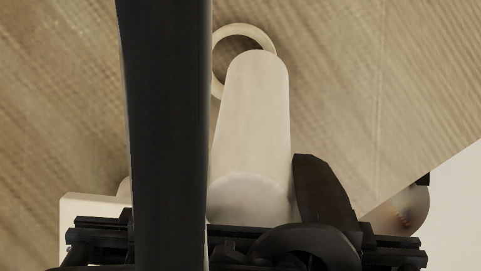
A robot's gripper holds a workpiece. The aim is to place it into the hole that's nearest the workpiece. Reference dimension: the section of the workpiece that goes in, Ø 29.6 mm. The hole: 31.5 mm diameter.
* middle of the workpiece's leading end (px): x=257, y=77
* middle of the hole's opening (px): x=237, y=65
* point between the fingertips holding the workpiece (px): x=249, y=178
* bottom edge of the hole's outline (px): x=237, y=96
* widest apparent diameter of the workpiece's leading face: 62 px
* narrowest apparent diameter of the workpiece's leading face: 55 px
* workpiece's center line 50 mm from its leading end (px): x=250, y=137
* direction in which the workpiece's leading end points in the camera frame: [0.09, -0.57, 0.82]

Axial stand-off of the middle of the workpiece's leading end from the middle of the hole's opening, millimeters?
Unclear from nearly end-on: about 7 to 33 mm. A look from the side would settle it.
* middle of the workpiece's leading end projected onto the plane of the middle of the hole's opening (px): x=258, y=70
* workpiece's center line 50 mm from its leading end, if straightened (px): x=253, y=101

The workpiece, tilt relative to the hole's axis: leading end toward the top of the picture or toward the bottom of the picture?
up

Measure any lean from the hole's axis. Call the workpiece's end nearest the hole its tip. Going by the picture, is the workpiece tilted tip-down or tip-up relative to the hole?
tip-up

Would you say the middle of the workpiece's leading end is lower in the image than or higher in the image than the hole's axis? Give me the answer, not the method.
lower

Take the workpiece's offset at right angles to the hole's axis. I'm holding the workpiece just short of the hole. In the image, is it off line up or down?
down
